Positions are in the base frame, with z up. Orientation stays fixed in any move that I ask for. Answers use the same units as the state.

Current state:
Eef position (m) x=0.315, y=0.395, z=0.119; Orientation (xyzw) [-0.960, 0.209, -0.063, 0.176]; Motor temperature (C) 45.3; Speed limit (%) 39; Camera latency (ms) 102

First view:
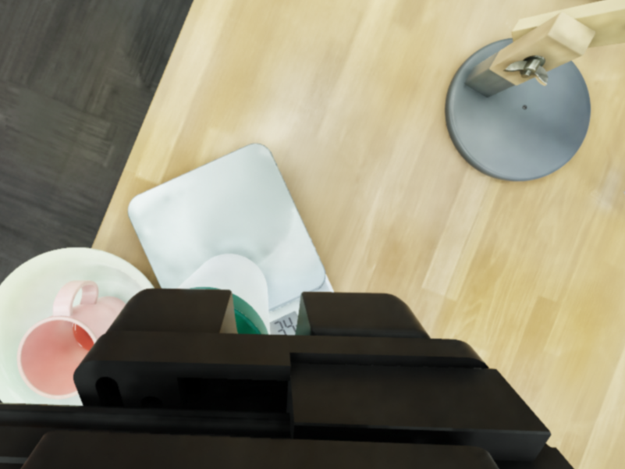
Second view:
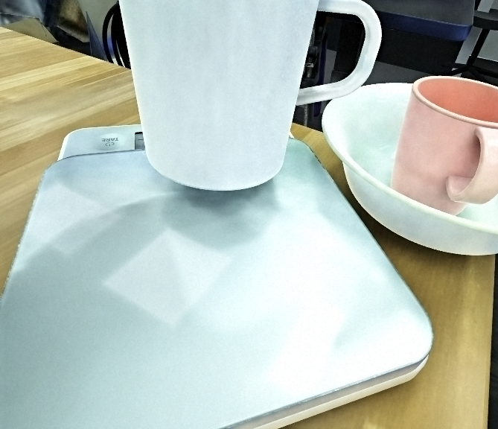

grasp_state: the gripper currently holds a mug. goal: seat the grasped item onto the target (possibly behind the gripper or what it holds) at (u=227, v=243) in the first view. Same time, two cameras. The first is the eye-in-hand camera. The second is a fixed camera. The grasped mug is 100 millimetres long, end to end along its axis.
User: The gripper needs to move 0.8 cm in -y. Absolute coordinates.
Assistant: x=0.315, y=0.387, z=0.119
